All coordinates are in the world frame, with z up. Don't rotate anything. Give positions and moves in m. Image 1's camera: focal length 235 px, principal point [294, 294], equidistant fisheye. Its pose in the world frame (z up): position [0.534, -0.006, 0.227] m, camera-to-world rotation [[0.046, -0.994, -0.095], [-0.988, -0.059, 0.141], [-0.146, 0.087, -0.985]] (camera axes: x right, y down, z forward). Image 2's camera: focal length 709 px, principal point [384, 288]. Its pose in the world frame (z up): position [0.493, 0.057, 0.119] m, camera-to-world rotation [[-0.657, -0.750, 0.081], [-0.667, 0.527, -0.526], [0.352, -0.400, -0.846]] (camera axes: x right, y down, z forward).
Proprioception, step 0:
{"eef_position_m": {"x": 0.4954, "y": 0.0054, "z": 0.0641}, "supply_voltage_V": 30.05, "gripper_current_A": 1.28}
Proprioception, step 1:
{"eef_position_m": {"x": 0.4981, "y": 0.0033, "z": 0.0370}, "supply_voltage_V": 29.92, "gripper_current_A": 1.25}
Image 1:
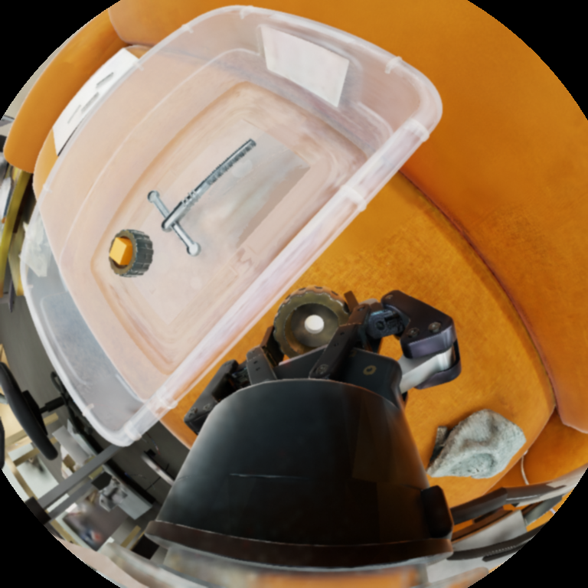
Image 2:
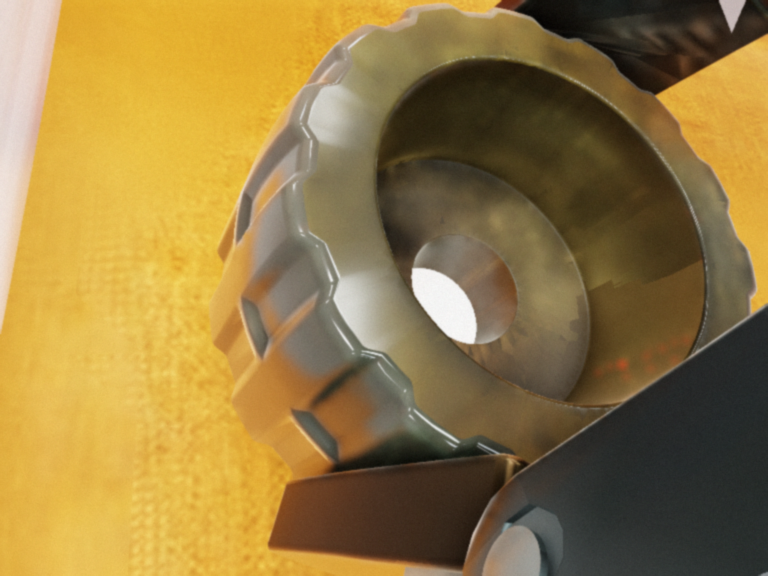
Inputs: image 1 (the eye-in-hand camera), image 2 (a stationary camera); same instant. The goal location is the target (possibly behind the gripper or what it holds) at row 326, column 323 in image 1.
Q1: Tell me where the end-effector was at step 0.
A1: {"x": 0.4954, "y": 0.0054, "z": 0.0641}
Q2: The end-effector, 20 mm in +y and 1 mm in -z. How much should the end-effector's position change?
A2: {"x": 0.0000, "y": 0.0200, "z": -0.0010}
